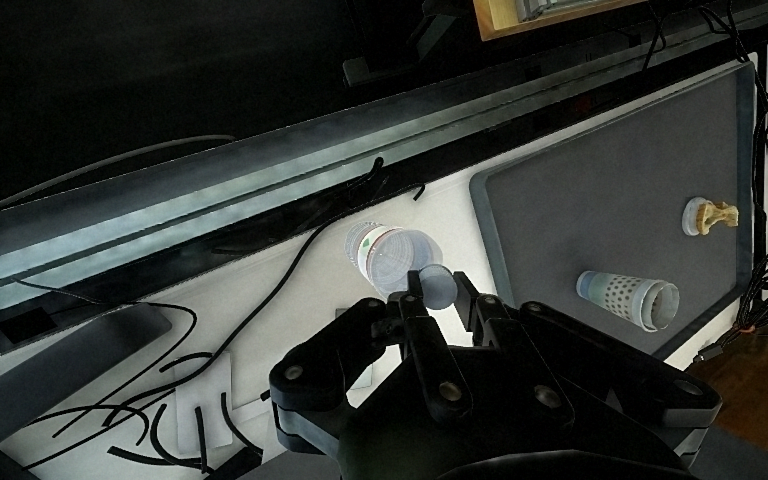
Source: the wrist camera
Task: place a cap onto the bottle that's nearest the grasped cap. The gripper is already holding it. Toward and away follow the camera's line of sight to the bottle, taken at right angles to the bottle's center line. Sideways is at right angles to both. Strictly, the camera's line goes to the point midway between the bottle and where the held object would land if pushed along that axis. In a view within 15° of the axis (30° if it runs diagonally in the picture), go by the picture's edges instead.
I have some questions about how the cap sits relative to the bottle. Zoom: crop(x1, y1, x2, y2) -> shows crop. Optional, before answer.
crop(380, 240, 480, 340)
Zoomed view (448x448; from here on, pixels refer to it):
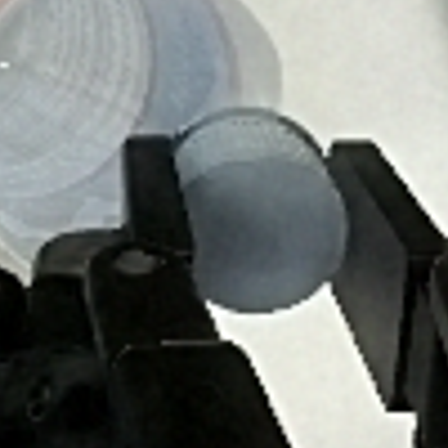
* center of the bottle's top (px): [213, 173]
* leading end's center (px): [240, 188]
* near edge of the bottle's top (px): [156, 141]
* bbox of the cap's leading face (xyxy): [151, 104, 330, 268]
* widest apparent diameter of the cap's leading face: 179 px
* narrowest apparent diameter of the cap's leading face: 162 px
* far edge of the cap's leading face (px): [310, 235]
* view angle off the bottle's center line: 33°
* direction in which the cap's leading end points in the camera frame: [0.04, -0.25, 0.97]
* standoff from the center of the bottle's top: 0.8 cm
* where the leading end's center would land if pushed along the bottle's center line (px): [214, 173]
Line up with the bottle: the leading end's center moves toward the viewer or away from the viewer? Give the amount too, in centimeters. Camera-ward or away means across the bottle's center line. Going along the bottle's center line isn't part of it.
0.0 cm
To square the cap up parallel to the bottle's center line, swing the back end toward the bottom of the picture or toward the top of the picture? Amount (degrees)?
17° up
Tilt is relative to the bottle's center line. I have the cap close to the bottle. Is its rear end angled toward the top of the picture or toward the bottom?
Bottom
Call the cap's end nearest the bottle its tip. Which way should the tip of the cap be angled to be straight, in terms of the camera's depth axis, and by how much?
Toward the camera, 15°
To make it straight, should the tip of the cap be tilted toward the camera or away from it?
The tip should be tilted 15° toward the camera.
